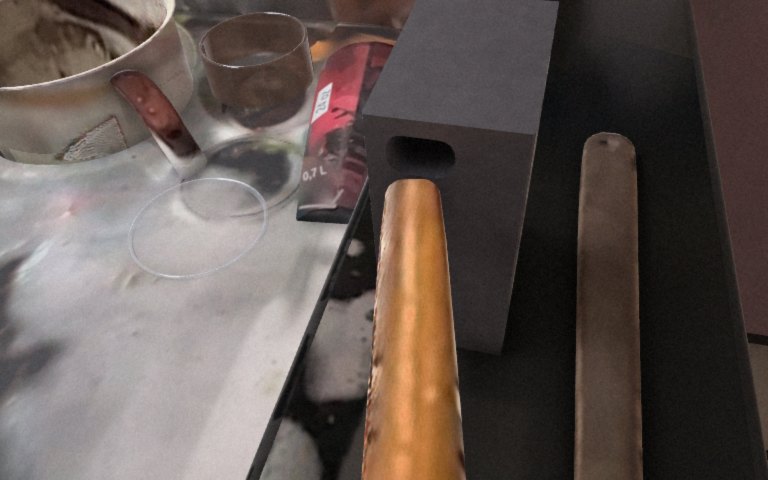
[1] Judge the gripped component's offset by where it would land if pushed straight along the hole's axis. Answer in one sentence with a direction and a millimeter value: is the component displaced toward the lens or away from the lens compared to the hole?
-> It is displaced 3 mm away from the lens.

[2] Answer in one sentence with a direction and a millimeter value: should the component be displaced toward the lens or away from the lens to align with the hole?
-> It should be displaced 3 mm toward the lens.

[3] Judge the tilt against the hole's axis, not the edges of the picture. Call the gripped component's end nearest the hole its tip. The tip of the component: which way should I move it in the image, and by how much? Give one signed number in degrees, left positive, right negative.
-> -14°

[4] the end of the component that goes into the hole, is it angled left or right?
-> left

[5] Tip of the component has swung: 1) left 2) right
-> 1

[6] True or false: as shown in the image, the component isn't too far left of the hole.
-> True

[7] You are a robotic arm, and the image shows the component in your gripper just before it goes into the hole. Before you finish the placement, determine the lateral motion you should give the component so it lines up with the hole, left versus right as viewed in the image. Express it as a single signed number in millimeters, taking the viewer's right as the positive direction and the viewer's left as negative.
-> -1 mm

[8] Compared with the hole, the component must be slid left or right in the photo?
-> Left
